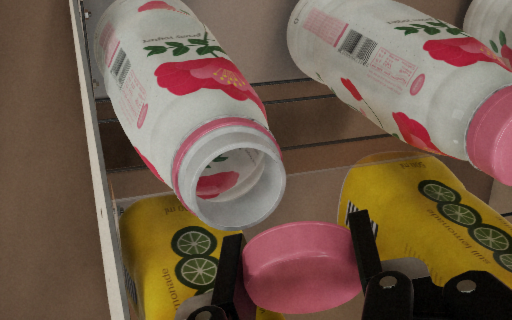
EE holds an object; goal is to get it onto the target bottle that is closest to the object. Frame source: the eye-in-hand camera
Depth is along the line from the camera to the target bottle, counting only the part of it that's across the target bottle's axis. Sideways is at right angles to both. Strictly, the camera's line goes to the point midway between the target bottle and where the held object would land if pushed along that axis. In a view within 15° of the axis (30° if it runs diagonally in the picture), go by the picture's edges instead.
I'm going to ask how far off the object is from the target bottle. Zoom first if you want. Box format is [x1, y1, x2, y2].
[160, 60, 420, 320]
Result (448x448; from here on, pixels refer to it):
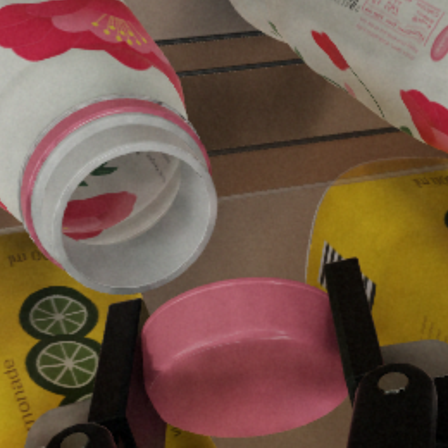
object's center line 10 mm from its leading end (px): (249, 382)
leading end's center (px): (243, 335)
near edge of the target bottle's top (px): (94, 158)
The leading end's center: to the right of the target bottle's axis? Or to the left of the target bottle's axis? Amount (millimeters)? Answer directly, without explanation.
5.1 mm right
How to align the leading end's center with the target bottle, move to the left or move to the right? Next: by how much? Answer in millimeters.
5.1 mm left
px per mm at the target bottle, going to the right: 5.1
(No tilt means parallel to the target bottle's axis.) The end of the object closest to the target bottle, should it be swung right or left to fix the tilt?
It should be swung left.
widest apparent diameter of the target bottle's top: 175 px
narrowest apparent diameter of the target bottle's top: 146 px
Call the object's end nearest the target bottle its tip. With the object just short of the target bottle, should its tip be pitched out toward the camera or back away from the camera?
Back away from the camera
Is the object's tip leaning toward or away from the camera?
It's leaning toward the camera.
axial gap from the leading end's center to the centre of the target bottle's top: 19.7 mm
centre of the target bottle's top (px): (137, 221)
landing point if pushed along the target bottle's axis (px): (207, 282)
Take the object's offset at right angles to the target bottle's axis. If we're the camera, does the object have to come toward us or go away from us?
toward us
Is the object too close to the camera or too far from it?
Too far
